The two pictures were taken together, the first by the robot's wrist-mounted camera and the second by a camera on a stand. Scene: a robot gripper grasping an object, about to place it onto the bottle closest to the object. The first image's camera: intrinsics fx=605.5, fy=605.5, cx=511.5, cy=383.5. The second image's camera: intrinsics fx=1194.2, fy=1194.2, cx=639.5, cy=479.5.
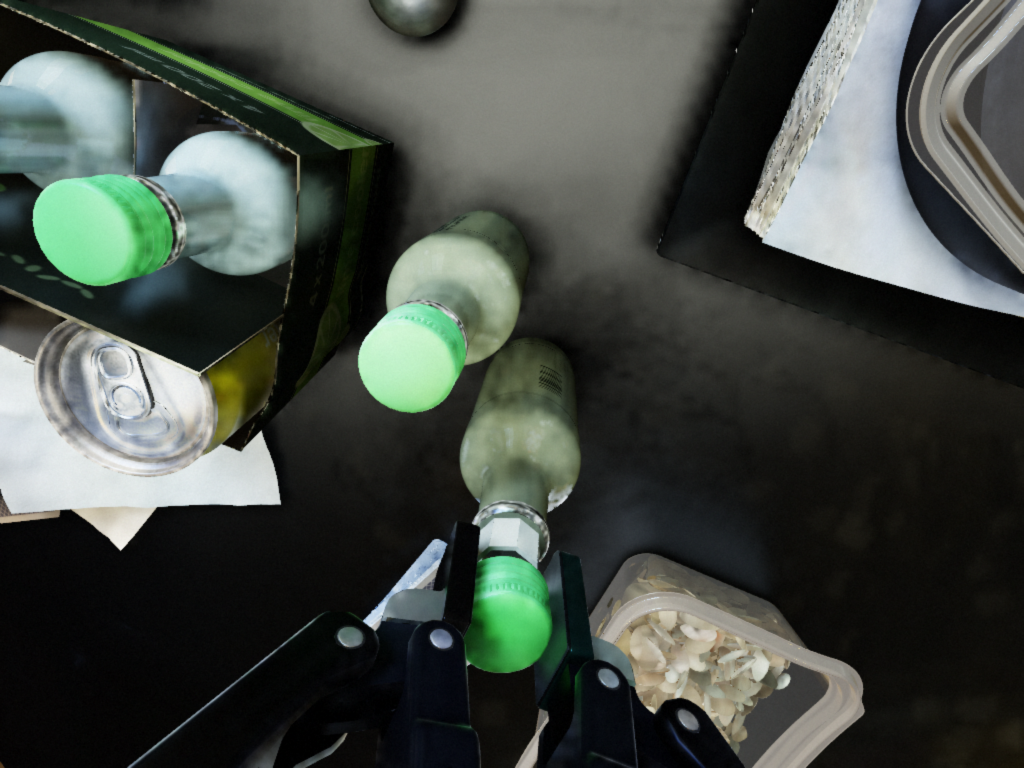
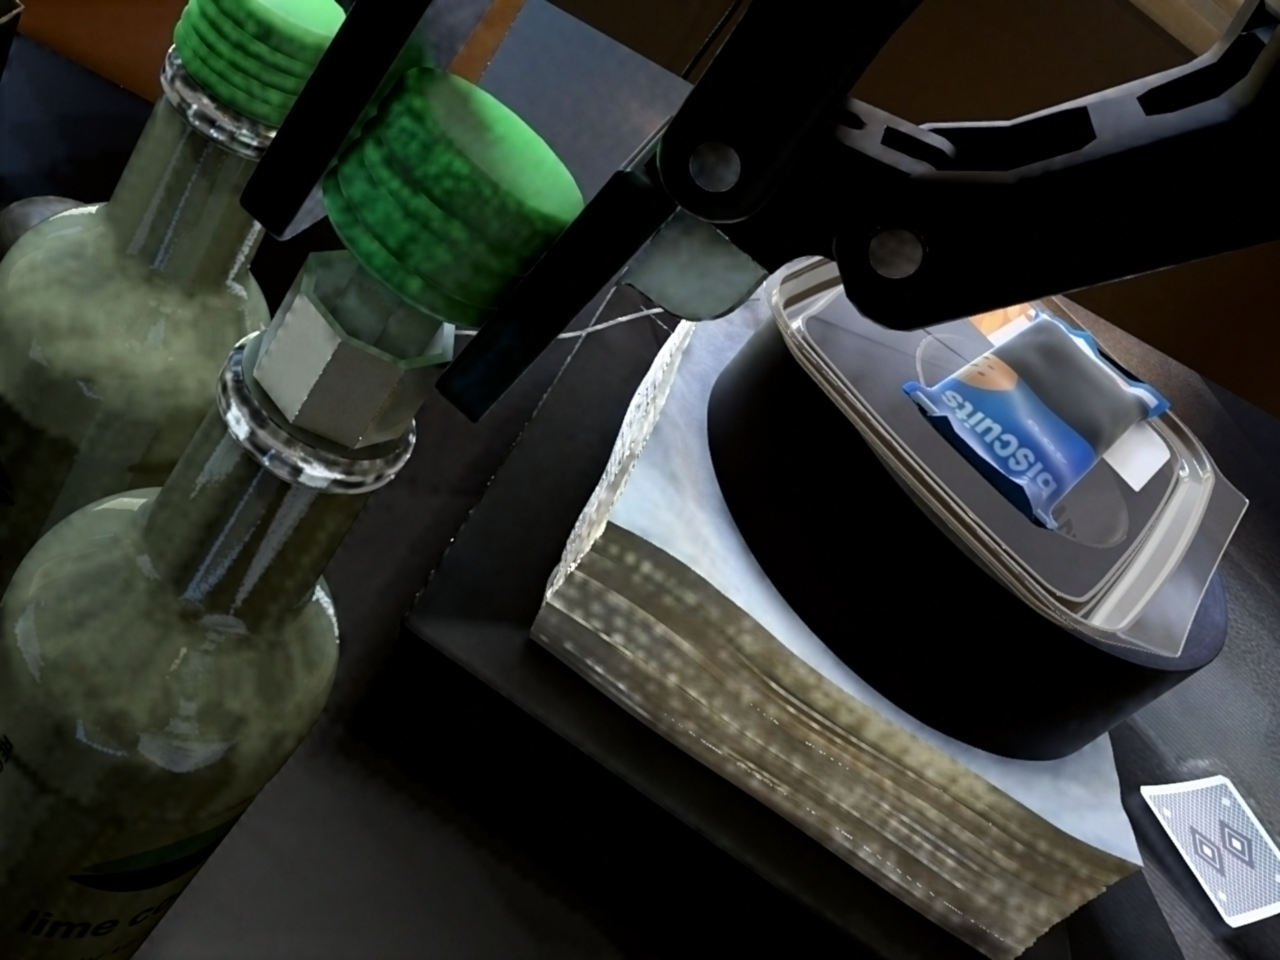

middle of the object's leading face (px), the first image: [501, 593]
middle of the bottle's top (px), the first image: [504, 573]
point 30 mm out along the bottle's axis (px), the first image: [493, 654]
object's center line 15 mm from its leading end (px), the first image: [503, 629]
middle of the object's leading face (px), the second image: [412, 254]
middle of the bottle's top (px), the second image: [381, 306]
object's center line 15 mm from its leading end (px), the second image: [491, 157]
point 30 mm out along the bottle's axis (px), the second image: [506, 102]
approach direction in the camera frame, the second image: [-0.56, 0.64, 0.53]
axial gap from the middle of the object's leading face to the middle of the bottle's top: 8.3 mm
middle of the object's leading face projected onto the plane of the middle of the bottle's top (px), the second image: [380, 305]
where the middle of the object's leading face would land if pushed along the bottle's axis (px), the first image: [504, 573]

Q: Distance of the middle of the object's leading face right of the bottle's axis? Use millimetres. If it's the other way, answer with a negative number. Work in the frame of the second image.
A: -0.1

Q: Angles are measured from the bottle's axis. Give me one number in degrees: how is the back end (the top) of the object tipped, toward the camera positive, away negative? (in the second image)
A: -5.5°

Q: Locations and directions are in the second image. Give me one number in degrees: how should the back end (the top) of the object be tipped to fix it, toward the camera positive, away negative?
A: +5.5°

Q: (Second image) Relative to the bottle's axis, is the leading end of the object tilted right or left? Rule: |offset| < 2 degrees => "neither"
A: left

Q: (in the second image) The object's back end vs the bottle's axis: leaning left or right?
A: right

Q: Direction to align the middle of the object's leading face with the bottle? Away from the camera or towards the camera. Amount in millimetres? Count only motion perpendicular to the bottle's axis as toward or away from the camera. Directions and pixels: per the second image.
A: towards, 0.1 mm
